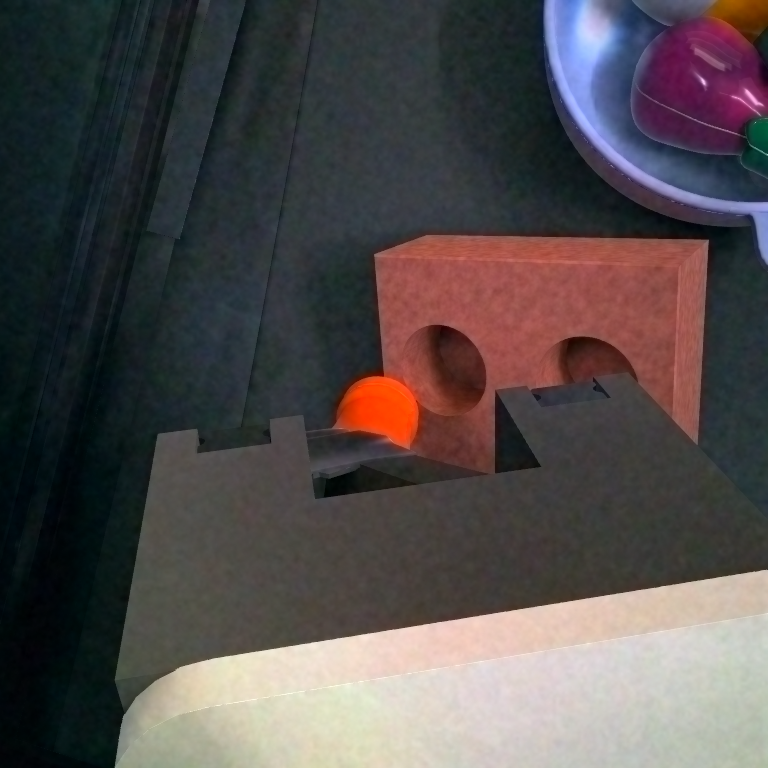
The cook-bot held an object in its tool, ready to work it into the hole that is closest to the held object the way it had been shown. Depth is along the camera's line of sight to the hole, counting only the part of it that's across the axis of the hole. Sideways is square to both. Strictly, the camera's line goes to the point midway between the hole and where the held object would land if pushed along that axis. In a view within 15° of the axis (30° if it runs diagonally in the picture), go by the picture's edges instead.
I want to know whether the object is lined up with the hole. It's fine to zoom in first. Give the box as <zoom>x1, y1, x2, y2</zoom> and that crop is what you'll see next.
<zoom>330, 250, 560, 480</zoom>
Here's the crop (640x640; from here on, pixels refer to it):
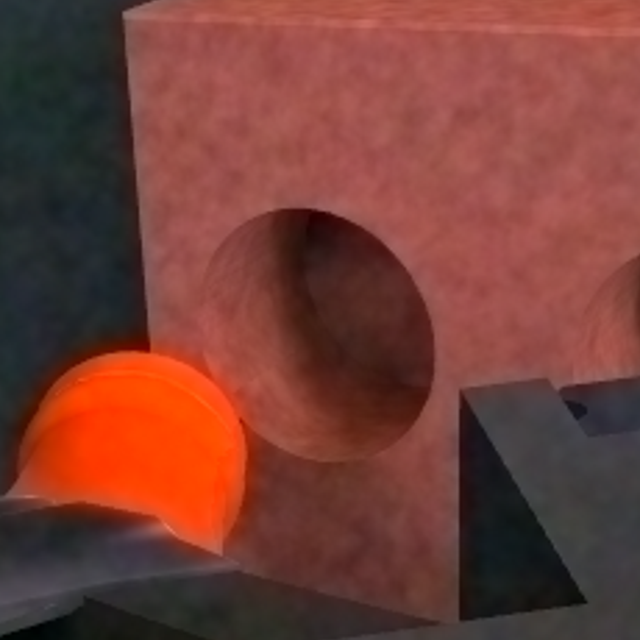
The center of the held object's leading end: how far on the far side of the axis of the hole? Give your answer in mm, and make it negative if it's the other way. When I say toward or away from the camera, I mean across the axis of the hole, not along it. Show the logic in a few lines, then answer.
Leading end at [140, 443], hole at [313, 337]
Gap along the axis ≈ 36.7 mm
Pushed straight in, it lands at [320, 324]
Its miss has a component of 12.9 px nearer to the camera
Scale that way ≈ 7.92 px/mm
Offset = 12.9 / 7.92 = 1.6 mm
Answer: -1.6
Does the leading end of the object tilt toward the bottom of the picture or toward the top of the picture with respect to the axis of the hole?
up
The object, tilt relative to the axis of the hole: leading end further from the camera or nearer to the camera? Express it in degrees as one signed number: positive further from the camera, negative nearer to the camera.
14
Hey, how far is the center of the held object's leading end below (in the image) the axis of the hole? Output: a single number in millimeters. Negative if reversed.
-0.7
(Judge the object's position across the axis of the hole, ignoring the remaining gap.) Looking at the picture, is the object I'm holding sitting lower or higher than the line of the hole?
higher
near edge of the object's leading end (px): [218, 382]
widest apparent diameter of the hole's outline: 267 px
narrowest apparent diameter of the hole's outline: 221 px
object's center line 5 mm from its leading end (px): [132, 470]
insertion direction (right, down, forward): [0.52, -0.32, 0.80]
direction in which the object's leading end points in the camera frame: [0.15, -0.46, 0.88]
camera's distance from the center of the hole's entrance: 24.2 cm
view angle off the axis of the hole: 33°
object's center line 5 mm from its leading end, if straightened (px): [112, 462]
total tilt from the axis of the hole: 23°
